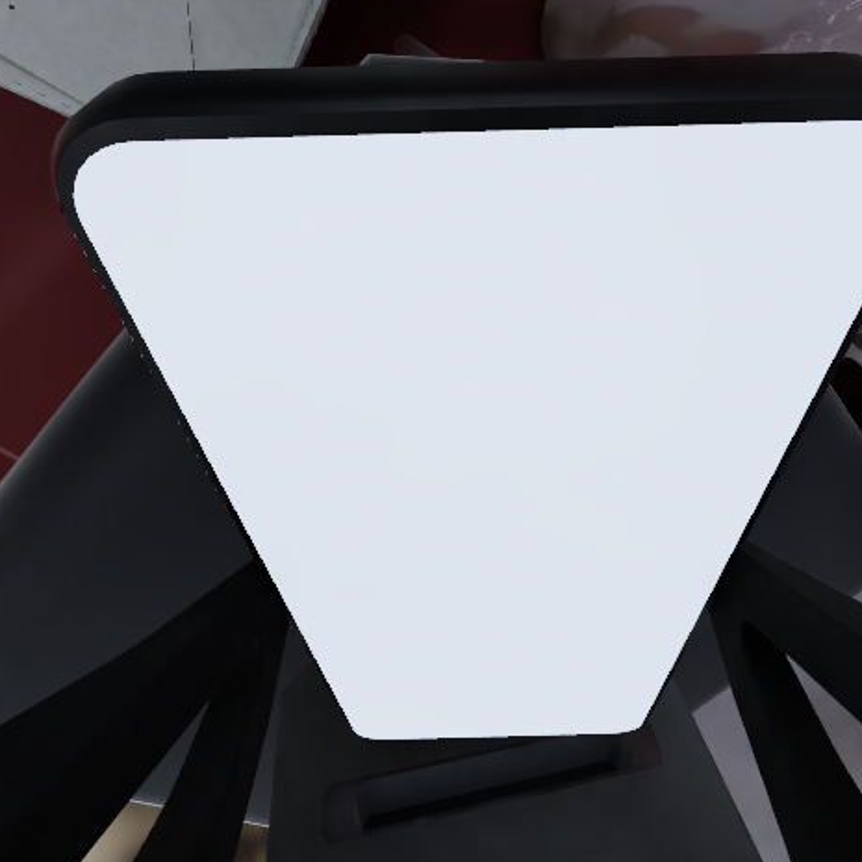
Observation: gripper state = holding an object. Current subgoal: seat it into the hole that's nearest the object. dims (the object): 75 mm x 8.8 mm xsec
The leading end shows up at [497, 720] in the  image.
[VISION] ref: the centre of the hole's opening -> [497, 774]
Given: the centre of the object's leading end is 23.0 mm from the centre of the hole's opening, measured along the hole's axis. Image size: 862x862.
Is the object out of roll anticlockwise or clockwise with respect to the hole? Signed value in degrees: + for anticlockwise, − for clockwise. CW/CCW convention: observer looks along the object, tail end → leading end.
-10
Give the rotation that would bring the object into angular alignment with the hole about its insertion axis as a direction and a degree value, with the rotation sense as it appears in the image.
anticlockwise 10 deg
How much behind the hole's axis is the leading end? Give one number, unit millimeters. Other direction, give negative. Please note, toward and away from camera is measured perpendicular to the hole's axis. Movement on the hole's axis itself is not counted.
2.4
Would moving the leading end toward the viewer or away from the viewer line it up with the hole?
Toward
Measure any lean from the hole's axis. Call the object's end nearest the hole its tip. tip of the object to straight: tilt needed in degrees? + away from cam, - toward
-12°
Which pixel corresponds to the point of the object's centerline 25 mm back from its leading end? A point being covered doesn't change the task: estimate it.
[497, 687]
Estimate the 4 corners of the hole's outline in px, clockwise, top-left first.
[354, 783], [620, 723], [637, 766], [354, 833]
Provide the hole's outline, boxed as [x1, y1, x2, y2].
[354, 723, 637, 833]
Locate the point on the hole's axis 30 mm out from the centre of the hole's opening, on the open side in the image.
[498, 715]
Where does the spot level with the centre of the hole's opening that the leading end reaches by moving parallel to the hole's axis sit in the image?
[496, 765]
